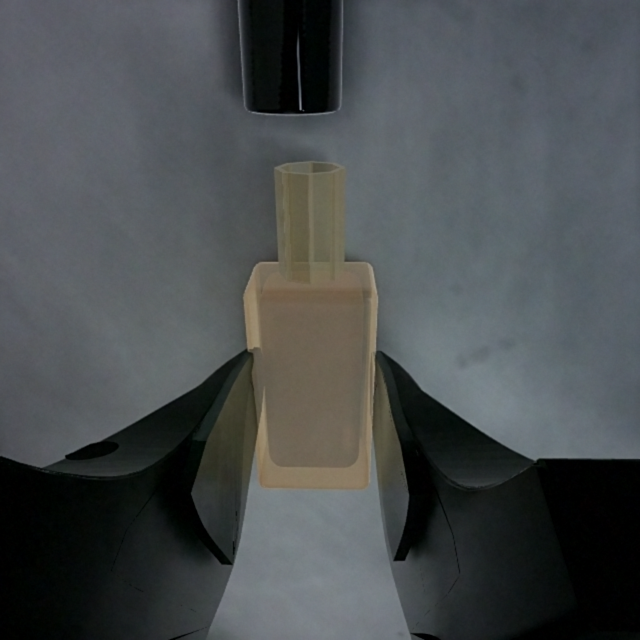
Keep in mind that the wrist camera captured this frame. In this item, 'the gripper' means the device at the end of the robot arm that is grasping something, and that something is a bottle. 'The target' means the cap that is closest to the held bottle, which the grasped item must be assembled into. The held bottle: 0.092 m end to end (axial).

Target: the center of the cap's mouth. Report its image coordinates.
[293, 110]
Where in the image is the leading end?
[309, 167]
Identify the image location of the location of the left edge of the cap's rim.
[251, 110]
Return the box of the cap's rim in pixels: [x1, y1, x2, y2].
[252, 106, 333, 115]
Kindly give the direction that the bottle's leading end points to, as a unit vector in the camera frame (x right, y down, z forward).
[-0.01, -0.89, -0.45]
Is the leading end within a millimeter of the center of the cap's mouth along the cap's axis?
No
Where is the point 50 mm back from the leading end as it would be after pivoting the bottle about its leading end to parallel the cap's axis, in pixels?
[311, 350]
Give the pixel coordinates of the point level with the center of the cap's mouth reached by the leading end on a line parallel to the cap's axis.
[309, 110]
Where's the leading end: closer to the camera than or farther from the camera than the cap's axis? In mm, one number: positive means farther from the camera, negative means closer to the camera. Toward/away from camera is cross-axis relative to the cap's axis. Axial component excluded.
0.3
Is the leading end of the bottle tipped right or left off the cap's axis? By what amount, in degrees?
Left, 1°
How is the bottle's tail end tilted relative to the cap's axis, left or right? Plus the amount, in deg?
Right, 1°
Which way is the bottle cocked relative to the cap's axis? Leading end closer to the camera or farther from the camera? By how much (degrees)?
Farther, 1°
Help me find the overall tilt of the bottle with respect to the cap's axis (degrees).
1°
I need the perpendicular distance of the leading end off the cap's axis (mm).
3.7 mm
